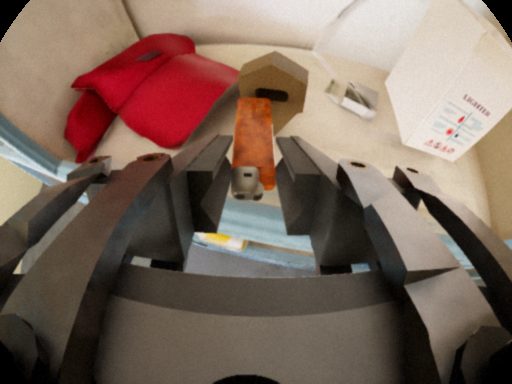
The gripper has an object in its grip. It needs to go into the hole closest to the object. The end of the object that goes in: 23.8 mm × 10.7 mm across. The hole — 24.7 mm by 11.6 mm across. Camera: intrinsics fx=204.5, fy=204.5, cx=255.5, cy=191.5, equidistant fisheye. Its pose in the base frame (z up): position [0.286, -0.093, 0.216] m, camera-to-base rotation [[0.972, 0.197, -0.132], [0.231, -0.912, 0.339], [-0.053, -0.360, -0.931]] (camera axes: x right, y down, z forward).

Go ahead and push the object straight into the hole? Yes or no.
No. Swing the object's back end 11° to the left and 11° further from the camera, pivoting on its leading end. Turn it 5° anticlockwise, as seen from its back end. Move the object 10.7 mm to the right and 5.4 mm nearer to the camera. Then slide it straight in.

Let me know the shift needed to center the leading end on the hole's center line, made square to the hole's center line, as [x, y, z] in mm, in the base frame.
[11.6, 0.2, 2.8]

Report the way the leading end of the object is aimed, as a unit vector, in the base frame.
[-0.24, 0.96, -0.13]

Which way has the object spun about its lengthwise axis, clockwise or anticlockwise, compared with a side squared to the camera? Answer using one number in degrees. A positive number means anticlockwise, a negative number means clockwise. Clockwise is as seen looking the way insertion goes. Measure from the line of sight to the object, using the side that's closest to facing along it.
-2

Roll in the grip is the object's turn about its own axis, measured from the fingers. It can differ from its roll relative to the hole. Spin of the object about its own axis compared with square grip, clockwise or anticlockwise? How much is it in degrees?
1° clockwise

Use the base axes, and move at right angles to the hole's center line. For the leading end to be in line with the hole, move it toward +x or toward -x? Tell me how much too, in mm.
11.6 mm +x

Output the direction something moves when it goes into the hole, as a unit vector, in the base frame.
[-0.02, 1.00, 0.00]

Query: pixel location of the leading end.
(254, 102)

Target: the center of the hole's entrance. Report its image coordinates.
(271, 95)

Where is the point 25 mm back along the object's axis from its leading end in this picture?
(253, 125)

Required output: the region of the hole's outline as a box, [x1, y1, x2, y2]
[255, 88, 288, 101]

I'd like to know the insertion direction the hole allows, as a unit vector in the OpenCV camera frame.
[0.21, -0.92, 0.34]

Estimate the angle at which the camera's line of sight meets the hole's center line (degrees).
43

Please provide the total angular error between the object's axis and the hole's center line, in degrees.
15
